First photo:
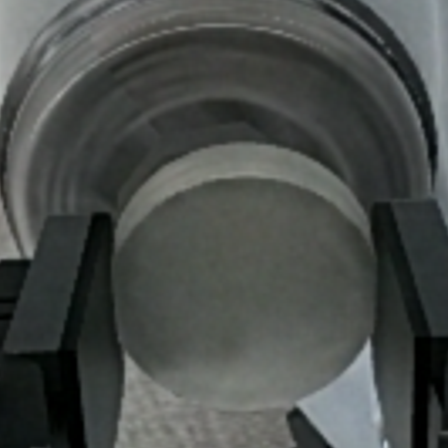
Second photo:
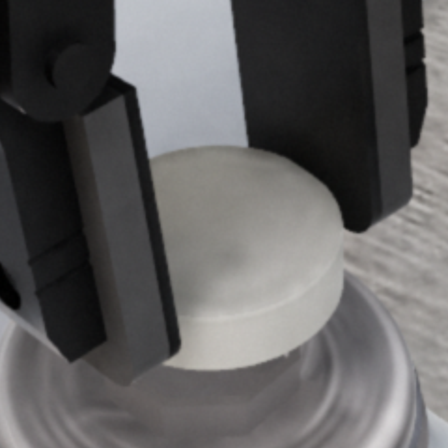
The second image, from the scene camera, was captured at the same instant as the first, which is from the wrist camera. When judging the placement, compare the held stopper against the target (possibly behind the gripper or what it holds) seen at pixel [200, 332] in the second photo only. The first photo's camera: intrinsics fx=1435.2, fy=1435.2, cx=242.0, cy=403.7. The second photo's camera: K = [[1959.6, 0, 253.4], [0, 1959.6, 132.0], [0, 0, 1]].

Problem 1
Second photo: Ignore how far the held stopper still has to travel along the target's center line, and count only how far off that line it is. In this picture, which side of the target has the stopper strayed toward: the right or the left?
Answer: It has strayed toward the right.

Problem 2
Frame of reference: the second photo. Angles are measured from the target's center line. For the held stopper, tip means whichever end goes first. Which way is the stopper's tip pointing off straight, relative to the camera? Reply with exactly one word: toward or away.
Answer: toward

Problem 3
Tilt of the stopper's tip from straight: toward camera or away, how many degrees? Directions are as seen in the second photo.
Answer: Toward, 2°

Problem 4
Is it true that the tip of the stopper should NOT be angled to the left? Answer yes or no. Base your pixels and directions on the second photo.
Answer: no

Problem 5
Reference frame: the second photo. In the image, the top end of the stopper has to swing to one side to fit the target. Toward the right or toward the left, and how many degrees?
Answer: Toward the right, 2°

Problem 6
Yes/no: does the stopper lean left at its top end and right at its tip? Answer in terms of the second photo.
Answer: yes

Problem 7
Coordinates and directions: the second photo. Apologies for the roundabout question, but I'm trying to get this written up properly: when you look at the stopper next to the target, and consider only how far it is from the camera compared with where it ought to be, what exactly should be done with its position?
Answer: Move it closer to the camera
